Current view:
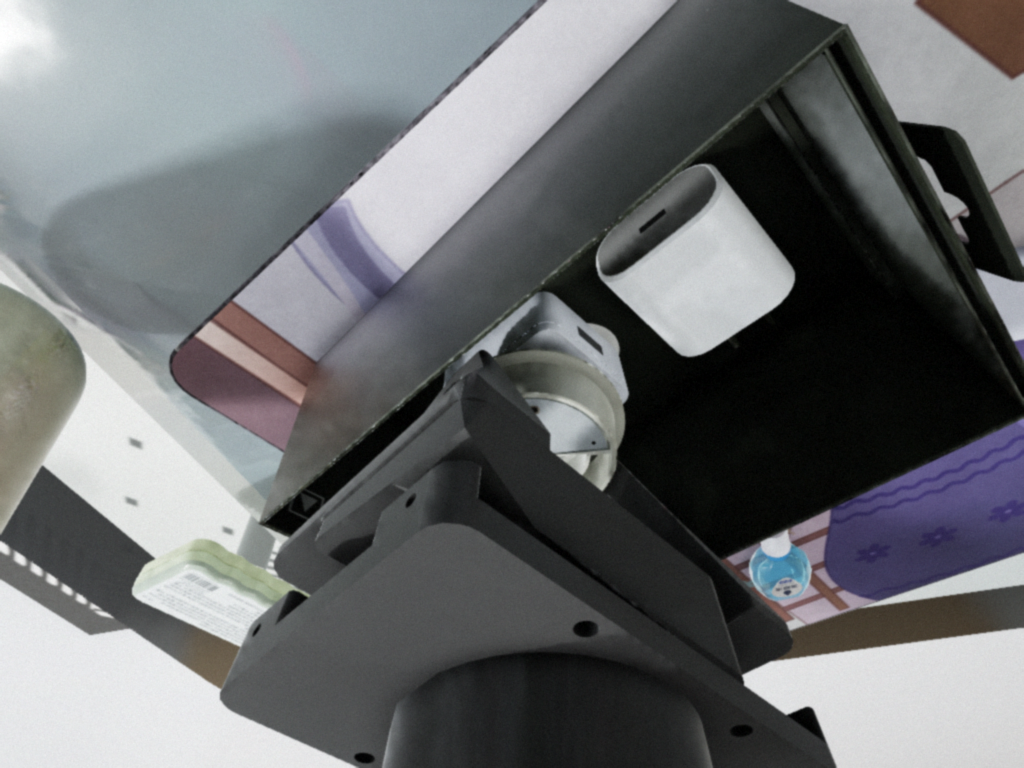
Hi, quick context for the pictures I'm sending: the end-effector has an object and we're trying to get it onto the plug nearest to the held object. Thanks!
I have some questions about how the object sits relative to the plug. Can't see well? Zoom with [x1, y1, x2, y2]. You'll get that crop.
[300, 220, 670, 590]
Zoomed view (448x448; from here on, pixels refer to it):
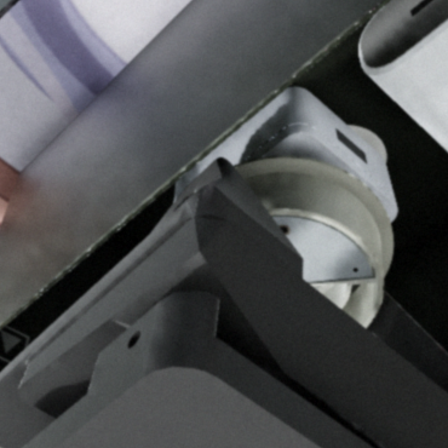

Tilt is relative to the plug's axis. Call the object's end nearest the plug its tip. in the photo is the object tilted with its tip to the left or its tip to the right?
right

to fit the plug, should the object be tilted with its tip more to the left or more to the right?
left

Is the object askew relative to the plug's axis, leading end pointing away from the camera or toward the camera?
away

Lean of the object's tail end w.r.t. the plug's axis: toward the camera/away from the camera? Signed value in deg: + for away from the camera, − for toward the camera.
-7

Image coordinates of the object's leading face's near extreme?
(280,153)

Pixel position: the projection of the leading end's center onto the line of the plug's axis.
(285,250)

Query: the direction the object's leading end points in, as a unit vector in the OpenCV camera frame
[0.07, -0.57, 0.82]

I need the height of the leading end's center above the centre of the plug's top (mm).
10 mm

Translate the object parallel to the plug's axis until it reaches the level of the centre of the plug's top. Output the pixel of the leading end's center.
(284,218)

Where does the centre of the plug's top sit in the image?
(283,225)

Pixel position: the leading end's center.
(286,243)

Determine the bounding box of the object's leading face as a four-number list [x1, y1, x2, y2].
[182, 153, 392, 318]

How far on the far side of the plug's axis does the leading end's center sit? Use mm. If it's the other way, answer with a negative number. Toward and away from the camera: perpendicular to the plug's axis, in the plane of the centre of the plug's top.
-3
